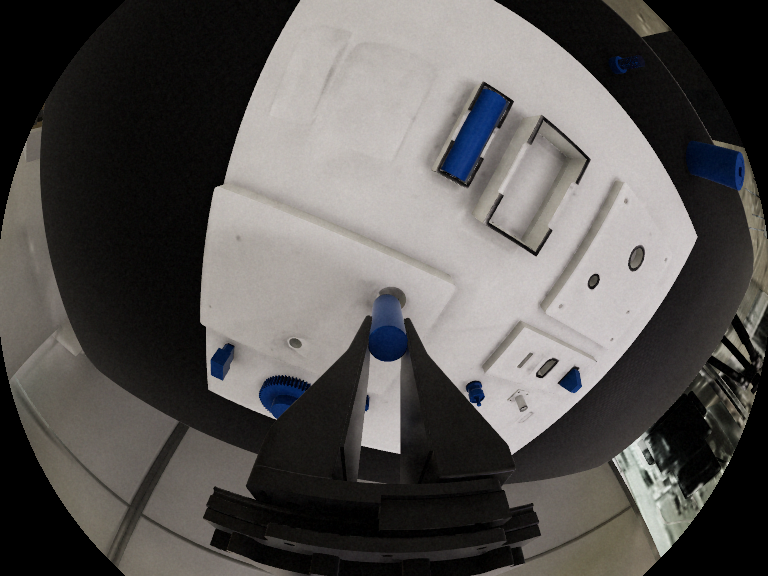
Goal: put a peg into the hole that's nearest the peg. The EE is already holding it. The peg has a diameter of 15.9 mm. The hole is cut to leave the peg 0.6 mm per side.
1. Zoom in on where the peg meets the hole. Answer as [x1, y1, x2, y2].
[320, 260, 470, 410]
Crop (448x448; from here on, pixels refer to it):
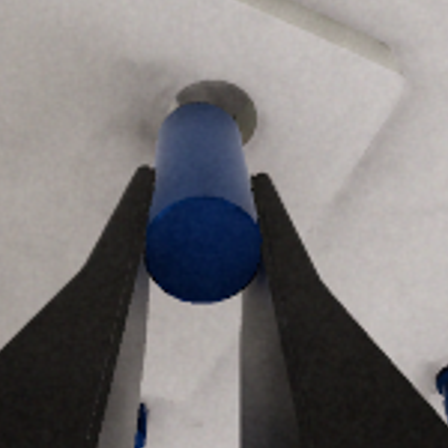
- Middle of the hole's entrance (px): (212, 119)
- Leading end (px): (199, 141)
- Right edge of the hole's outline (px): (257, 119)
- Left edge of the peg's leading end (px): (157, 142)
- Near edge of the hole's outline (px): (212, 80)
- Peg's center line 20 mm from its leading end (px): (200, 177)
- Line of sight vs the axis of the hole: 31 deg
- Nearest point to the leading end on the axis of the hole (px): (212, 131)
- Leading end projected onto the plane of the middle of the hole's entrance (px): (199, 130)
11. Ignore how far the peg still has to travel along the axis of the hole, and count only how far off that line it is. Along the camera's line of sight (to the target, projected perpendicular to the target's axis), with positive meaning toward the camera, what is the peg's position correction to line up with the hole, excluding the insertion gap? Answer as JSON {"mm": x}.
{"mm": 2}
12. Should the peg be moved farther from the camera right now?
No
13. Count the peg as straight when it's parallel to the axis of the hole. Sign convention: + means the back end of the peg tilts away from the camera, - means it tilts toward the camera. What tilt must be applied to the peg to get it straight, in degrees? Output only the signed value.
+15
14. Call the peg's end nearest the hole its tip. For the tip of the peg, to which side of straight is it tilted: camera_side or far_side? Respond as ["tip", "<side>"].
["tip", "far_side"]
